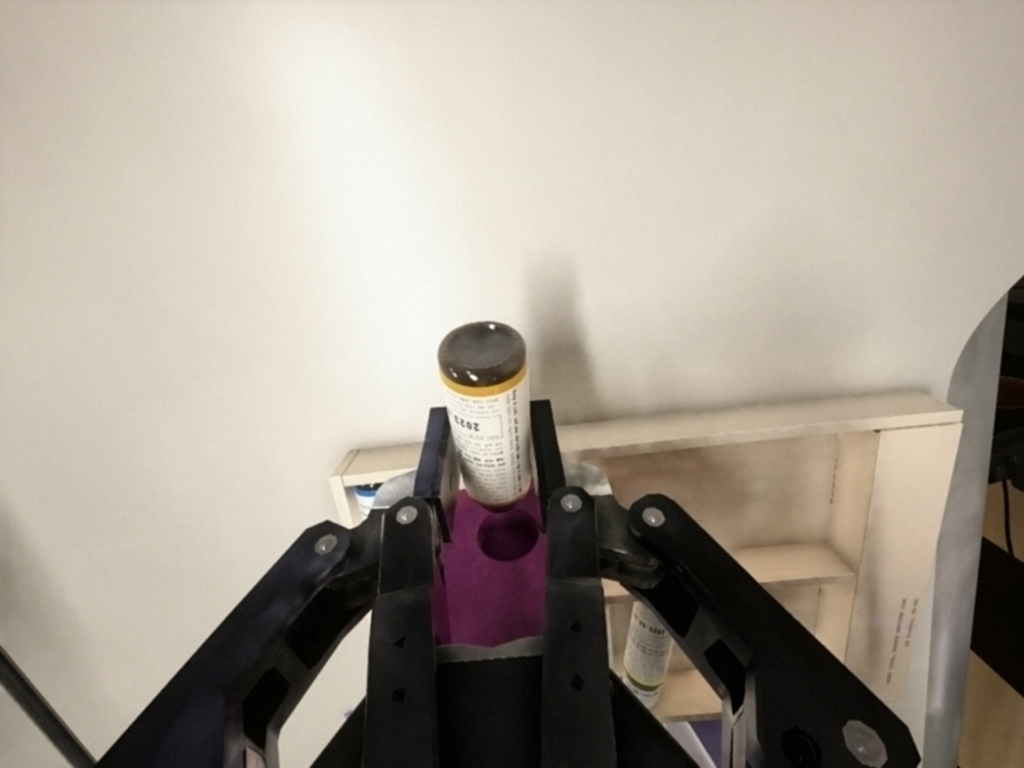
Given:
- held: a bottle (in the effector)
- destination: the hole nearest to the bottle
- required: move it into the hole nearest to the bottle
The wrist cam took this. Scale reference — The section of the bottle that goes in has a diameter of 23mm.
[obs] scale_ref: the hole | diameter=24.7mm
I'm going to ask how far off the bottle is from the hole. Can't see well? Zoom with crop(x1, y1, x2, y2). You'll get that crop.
crop(270, 290, 640, 660)
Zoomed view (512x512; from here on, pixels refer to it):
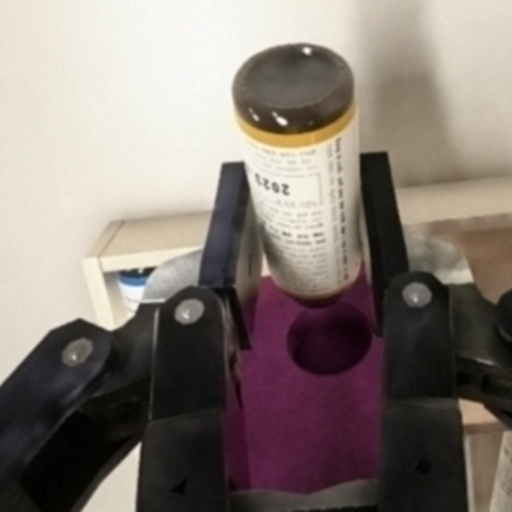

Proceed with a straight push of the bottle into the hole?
Not yet. Tilt the bottle's back end 2° left and 11° to the far side, pivoting on its leading end. Then slide it straight in.
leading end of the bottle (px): (317, 281)
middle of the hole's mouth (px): (329, 336)
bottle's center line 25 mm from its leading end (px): (310, 224)
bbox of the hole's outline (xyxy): [286, 301, 372, 375]
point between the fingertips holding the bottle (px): (309, 185)
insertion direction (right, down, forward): [0.12, 0.82, 0.56]
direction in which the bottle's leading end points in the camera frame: [0.05, 0.71, 0.70]
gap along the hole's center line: 23 mm
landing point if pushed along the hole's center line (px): (328, 336)
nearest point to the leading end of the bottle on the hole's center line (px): (317, 280)
